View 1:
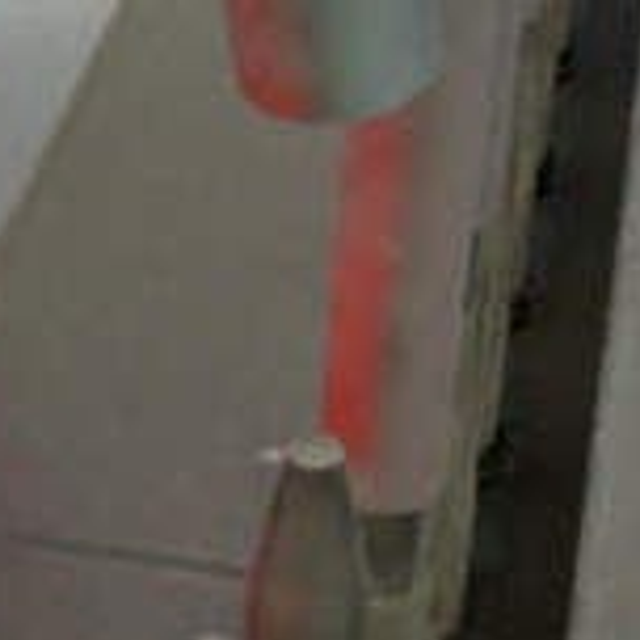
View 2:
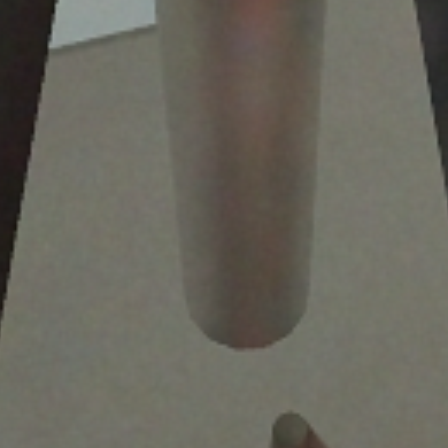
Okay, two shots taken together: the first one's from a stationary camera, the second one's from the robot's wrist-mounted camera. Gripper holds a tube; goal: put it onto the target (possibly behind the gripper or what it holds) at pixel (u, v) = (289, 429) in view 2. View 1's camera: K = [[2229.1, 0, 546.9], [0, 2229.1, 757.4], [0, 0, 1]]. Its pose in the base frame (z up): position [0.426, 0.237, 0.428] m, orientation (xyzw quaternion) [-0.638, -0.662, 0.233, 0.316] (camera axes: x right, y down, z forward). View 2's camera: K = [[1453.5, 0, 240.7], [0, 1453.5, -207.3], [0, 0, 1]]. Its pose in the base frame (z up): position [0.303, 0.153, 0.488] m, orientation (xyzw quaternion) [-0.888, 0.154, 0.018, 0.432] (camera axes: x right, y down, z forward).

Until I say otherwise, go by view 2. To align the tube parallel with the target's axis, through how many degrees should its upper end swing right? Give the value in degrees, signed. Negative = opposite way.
-6
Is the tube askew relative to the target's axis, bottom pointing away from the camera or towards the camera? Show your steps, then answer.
Bottom at (246, 287)
30 mm back along its center line: (243, 133)
If it were straight, that would be at (187, 88)
The difference has a component of 53.8 px towards the camera
At about 9.63 px/mm, that's 53.8 / 9.63 = 5.6 mm
Its upper end leans asin(5.6 / 30) = 11° that way, so its bottom points away from the camera
So: Away
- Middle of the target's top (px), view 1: (315, 450)
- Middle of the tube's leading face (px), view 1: (338, 63)
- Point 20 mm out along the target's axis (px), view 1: (331, 185)
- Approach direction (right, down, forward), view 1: [-0.12, 0.71, 0.69]
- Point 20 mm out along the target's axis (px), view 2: (260, 331)
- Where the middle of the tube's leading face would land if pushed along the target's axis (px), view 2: (289, 430)
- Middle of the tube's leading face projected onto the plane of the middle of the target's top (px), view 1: (314, 450)
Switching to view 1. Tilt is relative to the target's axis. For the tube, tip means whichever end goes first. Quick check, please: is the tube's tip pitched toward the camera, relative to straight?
No
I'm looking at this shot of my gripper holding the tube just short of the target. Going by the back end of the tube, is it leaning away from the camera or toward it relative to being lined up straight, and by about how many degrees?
Toward the camera, 6°
